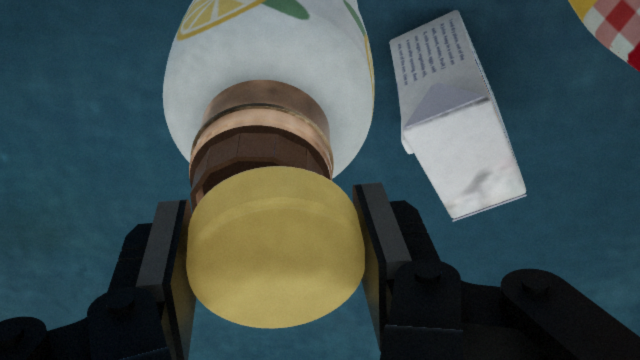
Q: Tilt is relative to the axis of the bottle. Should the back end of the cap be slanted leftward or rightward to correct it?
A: It should be slanted leftward.
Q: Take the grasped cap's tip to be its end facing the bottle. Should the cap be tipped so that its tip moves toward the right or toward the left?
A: Its tip should move toward the right.
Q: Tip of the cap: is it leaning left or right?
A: Left.
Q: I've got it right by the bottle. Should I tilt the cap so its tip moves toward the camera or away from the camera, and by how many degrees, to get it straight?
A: Tip toward the camera, 2°
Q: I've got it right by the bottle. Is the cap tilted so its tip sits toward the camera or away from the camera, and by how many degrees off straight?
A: Tip away from the camera, 2°
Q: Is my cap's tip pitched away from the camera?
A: Yes.
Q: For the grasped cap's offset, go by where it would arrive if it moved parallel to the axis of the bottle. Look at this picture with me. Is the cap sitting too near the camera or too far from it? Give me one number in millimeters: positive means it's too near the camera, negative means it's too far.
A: +5 mm
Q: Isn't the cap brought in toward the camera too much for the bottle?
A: Yes
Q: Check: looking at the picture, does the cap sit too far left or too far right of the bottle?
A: Too far right
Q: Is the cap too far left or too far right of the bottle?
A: right
